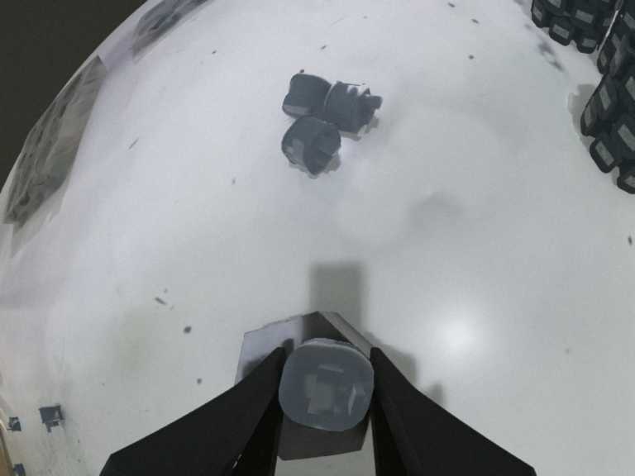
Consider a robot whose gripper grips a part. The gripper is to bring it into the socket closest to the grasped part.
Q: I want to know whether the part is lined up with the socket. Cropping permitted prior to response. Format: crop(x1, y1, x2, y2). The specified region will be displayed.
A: crop(200, 220, 450, 470)
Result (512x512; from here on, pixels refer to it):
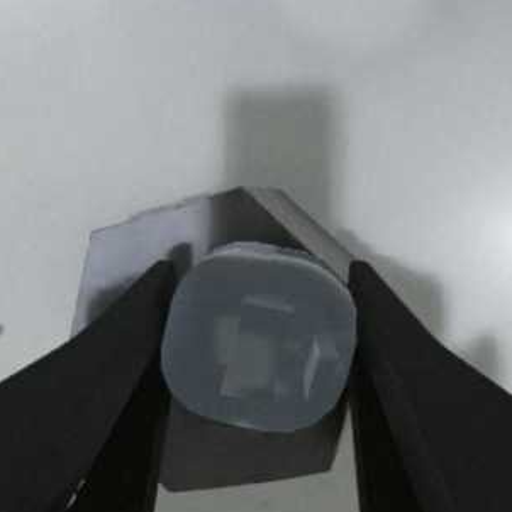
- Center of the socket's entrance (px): (201, 353)
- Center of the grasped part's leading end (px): (263, 320)
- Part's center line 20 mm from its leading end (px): (258, 346)
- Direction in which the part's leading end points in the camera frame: [0.07, 0.25, 0.96]
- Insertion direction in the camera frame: [0.30, 0.26, 0.92]
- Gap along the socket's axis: 8.3 mm
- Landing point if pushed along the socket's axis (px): (273, 313)
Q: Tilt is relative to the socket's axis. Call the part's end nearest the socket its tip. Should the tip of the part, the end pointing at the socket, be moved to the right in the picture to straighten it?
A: Yes
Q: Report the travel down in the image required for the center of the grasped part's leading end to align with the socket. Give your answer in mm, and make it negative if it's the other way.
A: 10.3
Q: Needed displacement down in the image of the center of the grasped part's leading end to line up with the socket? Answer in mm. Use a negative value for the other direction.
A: 10.3
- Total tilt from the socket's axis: 13°
